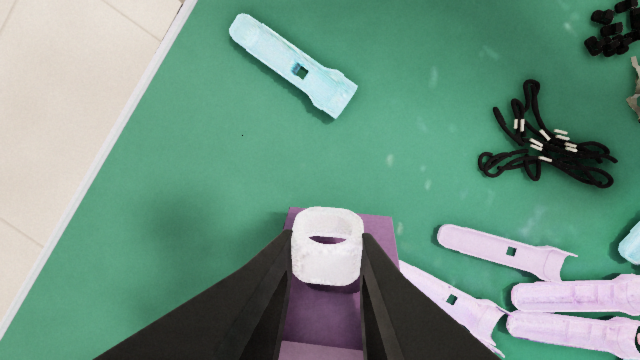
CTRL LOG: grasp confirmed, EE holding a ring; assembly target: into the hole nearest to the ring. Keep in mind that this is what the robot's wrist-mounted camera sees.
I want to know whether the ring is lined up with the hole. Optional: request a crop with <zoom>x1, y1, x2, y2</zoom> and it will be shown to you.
<zoom>220, 170, 410, 360</zoom>
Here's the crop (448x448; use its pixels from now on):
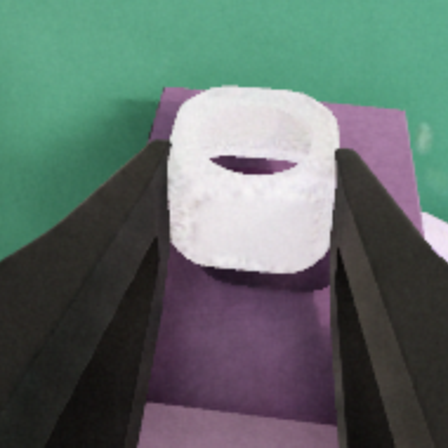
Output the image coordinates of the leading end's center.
(251, 206)
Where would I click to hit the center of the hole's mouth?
(269, 223)
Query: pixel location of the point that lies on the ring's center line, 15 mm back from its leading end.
(254, 137)
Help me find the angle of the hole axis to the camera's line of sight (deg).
43°
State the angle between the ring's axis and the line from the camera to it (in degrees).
44°
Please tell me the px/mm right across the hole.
5.3
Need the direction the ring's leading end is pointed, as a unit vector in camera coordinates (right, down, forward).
[-0.02, 0.85, 0.52]
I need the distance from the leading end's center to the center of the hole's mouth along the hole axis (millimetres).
14.2 mm
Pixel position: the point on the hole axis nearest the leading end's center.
(275, 168)
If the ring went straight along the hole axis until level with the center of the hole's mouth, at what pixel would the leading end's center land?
(246, 263)
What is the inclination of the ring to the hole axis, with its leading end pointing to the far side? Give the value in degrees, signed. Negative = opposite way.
0
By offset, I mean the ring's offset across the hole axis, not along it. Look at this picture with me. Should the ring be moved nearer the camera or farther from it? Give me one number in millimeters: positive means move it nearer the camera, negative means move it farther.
-9.7 mm
